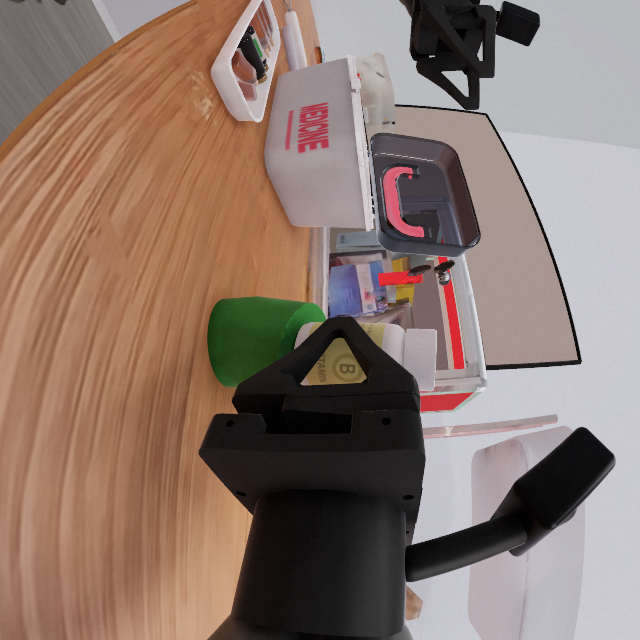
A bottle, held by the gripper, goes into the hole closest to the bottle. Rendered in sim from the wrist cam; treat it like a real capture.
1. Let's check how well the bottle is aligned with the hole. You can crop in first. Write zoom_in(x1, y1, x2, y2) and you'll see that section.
zoom_in(230, 240, 490, 500)
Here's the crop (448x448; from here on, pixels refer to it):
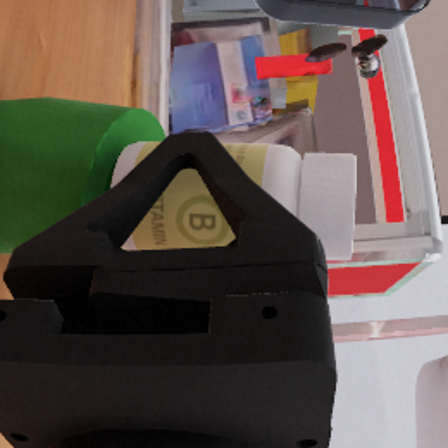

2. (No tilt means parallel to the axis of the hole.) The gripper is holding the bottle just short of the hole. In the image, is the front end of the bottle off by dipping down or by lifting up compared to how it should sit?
down

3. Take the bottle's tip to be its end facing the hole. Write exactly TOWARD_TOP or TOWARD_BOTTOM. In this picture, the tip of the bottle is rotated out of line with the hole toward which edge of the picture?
TOWARD_BOTTOM

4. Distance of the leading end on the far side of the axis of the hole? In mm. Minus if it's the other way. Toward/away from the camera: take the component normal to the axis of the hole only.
-10

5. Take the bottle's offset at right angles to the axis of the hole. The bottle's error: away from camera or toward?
Toward the camera.

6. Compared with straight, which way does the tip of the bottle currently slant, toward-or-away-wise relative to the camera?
Toward the camera

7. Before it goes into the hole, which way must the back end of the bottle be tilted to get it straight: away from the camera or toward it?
The back end must be tilted 6° toward the camera.

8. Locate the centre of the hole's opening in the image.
(131, 196)

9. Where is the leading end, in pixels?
(128, 197)

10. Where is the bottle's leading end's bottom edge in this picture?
(124, 250)

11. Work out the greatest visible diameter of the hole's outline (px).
111

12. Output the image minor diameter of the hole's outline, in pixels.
52

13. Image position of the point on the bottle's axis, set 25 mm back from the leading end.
(199, 200)

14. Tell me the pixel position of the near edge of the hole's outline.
(104, 190)

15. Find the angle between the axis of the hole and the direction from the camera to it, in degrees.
62

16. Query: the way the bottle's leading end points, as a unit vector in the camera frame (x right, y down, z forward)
[-0.94, -0.02, 0.33]

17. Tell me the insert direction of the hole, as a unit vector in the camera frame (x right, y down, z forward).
[-0.89, -0.14, 0.44]

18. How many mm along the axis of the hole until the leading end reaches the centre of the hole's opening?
4 mm

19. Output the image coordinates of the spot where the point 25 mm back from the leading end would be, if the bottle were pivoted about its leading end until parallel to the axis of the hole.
(195, 211)

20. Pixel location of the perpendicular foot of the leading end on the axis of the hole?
(141, 198)

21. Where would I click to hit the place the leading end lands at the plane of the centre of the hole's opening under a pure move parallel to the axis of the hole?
(117, 194)
